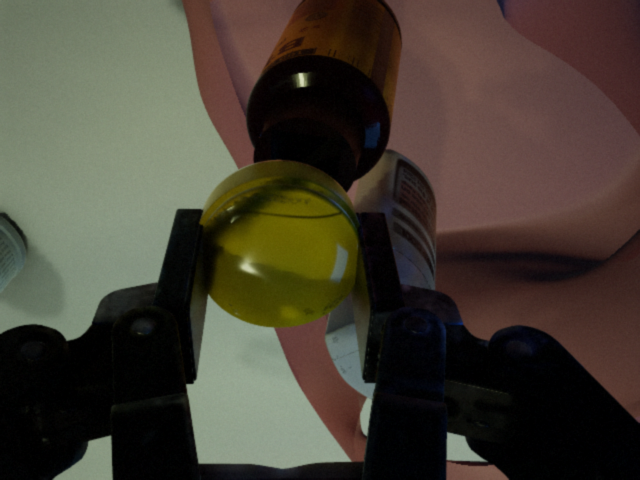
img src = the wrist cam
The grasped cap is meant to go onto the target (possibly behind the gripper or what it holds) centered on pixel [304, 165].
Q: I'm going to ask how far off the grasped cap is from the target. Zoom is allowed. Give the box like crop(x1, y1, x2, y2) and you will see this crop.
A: crop(80, 20, 440, 380)
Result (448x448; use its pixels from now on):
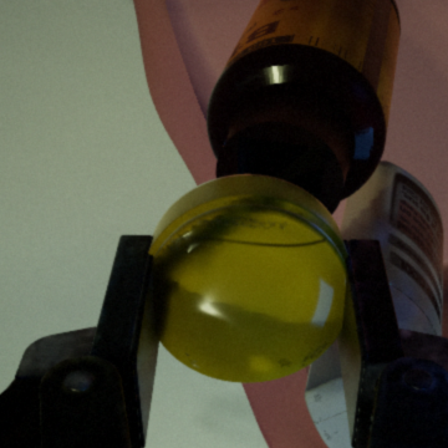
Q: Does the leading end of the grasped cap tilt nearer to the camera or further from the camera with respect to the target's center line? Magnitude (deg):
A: further, 10°
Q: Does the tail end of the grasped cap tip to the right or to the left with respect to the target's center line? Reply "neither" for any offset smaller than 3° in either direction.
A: right
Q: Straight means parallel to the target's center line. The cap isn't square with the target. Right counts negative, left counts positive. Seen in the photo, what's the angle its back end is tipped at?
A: -10°
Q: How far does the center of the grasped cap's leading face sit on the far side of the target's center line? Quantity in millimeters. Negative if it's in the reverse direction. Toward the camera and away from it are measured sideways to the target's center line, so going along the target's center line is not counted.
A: -4
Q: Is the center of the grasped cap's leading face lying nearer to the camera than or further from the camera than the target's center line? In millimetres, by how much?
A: nearer, 4 mm
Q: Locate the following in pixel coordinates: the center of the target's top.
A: (279, 180)
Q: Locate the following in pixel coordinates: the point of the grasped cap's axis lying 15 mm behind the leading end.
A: (248, 304)
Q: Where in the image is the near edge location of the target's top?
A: (297, 125)
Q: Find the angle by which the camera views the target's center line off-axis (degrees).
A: 32°
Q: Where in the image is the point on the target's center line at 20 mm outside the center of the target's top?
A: (264, 226)
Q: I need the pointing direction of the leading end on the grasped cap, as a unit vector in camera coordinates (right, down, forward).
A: [-0.07, -0.51, 0.86]
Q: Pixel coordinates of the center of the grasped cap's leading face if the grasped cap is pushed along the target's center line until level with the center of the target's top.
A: (280, 166)
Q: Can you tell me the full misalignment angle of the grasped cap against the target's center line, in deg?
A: 14°
